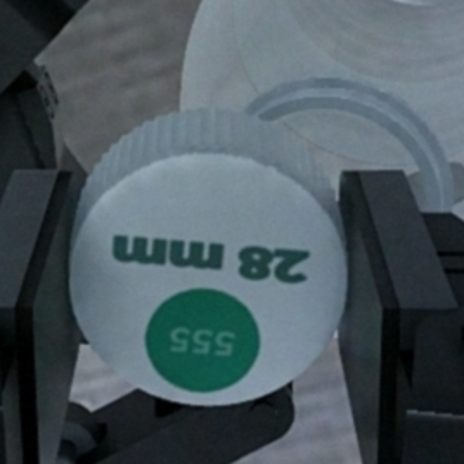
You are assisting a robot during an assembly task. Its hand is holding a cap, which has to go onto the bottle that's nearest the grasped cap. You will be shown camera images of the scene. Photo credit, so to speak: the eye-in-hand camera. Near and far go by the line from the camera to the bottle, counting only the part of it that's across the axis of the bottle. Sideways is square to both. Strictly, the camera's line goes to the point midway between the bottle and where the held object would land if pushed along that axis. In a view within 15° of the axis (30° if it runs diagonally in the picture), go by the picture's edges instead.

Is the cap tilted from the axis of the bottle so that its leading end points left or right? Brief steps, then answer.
Leading end at (208, 233)
10 mm back along its center line: (208, 269)
If it were straight, that would be at (189, 268)
The difference has a component of 17.6 px right
At about 9.22 px/mm, that's 17.6 / 9.22 = 1.9 mm
Its back end leans asin(1.9 / 10) = 11° that way, so its leading end points left
=> Left
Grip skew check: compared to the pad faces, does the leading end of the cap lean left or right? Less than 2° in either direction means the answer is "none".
none
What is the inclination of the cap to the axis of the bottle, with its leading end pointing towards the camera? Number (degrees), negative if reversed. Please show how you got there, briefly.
Leading end at (208, 233)
10 mm back along its center line: (208, 269)
If it were straight, that would be at (189, 268)
The difference has a component of 6.9 px towards the camera
At about 8.24 px/mm, that's 6.9 / 8.24 = 0.8 mm
Its back end leans asin(0.8 / 10) = 5° that way, so its leading end points away from the camera
=> -5
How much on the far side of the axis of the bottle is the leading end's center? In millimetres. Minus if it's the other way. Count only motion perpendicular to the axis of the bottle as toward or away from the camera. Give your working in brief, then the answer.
Leading end at (208, 233), bottle at (314, 241)
Gap along the axis ≈ 11.3 mm
Pushed straight on, it lands at (226, 198)
Its miss has a component of 4.1 px towards the camera
Scale that way ≈ 7.45 px/mm
Offset = 4.1 / 7.45 = 0.6 mm
=> -0.6
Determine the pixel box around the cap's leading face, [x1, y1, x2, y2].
[75, 106, 341, 354]
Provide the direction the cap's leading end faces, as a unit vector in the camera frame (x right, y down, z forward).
[0.03, -0.26, 0.96]
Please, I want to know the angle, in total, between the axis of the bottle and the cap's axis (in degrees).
12°
